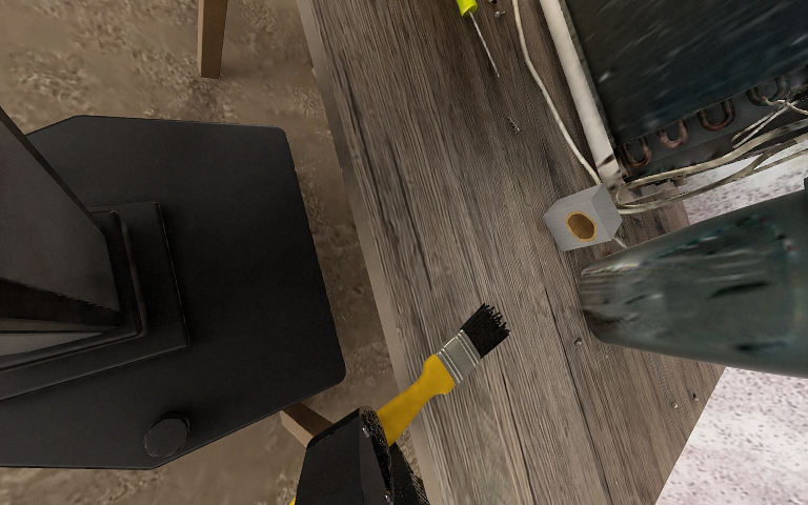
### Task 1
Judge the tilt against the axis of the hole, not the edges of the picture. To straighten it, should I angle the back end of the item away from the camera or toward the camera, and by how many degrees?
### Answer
Toward the camera, 7 degrees
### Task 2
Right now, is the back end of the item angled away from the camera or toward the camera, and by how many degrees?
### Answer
Away from the camera, 7 degrees
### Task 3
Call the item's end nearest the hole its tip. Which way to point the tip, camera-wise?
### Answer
Away from the camera.
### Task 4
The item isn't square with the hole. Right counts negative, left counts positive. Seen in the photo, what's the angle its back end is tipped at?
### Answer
7°
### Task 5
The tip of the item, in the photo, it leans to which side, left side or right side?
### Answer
right
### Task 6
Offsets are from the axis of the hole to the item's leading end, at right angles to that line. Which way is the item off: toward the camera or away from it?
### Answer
Toward the camera, 10 mm.
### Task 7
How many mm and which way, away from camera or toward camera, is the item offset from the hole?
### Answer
10 mm toward the camera.
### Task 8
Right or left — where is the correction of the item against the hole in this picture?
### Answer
Right
